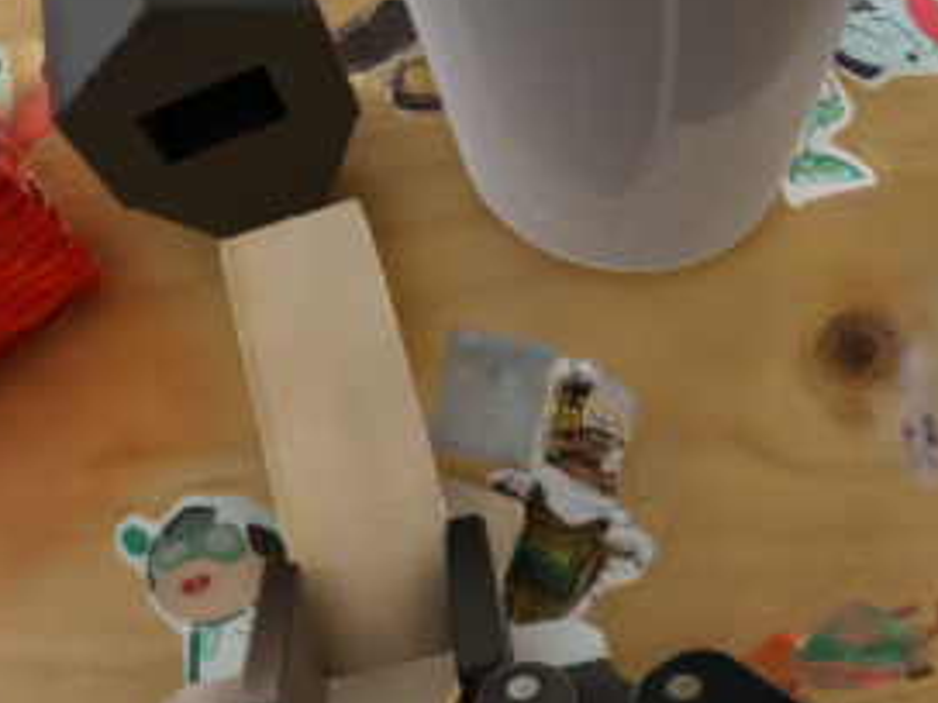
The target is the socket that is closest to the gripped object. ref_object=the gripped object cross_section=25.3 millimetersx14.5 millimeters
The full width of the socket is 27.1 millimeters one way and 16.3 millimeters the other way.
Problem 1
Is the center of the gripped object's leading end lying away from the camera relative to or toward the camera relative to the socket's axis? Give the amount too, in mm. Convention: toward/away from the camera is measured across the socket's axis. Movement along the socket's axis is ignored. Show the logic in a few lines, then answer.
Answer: Leading end at (295, 234), socket at (213, 117)
Gap along the axis ≈ 31.6 mm
Pushed straight in, it lands at (259, 111)
Its miss has a component of 6.3 px away from the camera
Scale that way ≈ 3.48 px/mm
Offset = 6.3 / 3.48 = 1.8 mm
Final answer: Away, 1.8 mm

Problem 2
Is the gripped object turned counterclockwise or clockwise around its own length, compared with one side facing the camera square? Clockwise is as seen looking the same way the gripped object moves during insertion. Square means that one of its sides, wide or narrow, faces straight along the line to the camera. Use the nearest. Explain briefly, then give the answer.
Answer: Across its leading end, its midline runs from (228, 255) to (363, 213)
Square to the camera, that would run from (226, 252) to (364, 217)
So it's rolled about 7° counterclockwise
Final answer: Counterclockwise

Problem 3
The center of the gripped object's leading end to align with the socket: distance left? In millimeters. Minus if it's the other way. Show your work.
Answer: Leading end at (295, 234), socket at (213, 117)
Gap along the axis ≈ 31.6 mm
Pushed straight in, it lands at (259, 111)
Its miss has a component of 46.0 px right
Scale that way ≈ 5.07 px/mm
Offset = 46.0 / 5.07 = 9.1 mm
Final answer: +9.1

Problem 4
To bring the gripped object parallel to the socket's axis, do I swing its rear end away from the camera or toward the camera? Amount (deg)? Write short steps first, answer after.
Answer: If it were straight, the gripped object would be seen about 54° from end-on
It's seen about 66° from end-on
Its rear end leans 66 - 54 = 12° away from the camera, so its leading end points toward the camera
Final answer: Toward, 12°

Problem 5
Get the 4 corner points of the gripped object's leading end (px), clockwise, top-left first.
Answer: (216, 241), (356, 196), (369, 228), (240, 268)

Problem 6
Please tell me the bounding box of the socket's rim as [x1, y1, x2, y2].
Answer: [133, 64, 289, 165]

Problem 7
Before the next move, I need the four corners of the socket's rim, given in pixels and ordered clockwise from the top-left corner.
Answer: (133, 118), (263, 64), (289, 116), (167, 165)

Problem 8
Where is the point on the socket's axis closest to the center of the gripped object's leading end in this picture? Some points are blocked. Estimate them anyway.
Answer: (244, 241)
